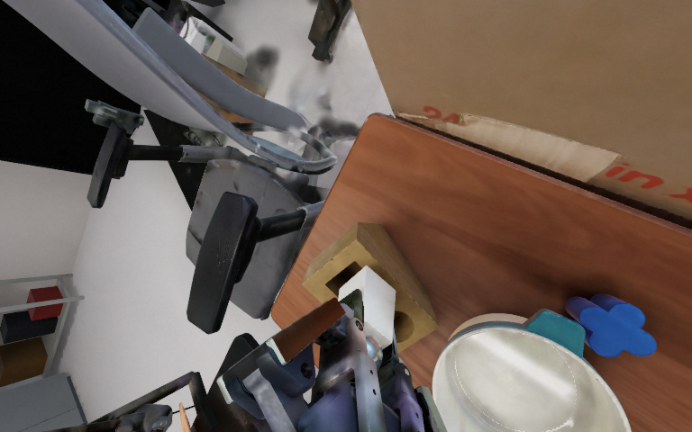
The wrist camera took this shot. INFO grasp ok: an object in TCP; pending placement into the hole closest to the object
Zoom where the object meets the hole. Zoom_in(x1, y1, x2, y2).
zoom_in(300, 210, 430, 340)
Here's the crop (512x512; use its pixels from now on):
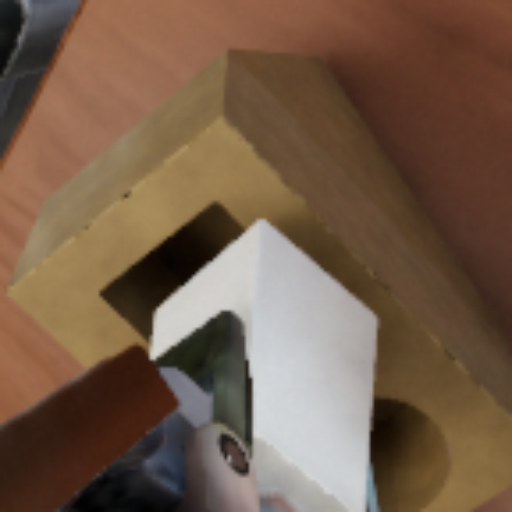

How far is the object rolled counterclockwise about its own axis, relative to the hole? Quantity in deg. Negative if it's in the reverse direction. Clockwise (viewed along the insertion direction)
5

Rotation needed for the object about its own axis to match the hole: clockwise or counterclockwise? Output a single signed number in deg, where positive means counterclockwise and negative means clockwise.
-5

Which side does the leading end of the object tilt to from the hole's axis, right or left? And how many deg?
3° right

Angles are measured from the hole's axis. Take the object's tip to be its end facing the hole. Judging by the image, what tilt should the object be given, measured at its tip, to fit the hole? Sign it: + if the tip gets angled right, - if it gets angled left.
-3°

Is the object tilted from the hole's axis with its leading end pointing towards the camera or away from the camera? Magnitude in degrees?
3° towards

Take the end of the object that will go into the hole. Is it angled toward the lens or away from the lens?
Toward the lens

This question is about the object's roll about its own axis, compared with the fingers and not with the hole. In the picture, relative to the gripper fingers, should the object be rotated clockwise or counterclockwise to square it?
It should be rotated clockwise.

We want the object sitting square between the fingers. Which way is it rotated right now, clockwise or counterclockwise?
Right now it's rotated counterclockwise, by 5°.

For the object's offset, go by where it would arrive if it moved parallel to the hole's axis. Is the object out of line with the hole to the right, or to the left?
right

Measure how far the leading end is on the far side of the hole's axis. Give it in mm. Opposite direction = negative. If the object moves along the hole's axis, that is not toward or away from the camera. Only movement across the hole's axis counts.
-1.3

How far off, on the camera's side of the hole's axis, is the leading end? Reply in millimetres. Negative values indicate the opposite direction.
1.3
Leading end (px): (265,312)
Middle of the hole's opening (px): (210,301)
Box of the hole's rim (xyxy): [97, 198, 325, 397]
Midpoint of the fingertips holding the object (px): (258,404)
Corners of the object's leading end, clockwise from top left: (153,309), (262,214), (380,316), (267,404)
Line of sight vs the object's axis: 36°
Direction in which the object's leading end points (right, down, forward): [0.13, -0.34, 0.93]
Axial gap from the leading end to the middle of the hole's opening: 5.6 mm
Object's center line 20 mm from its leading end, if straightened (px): (266,368)
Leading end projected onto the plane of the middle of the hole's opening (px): (264,298)
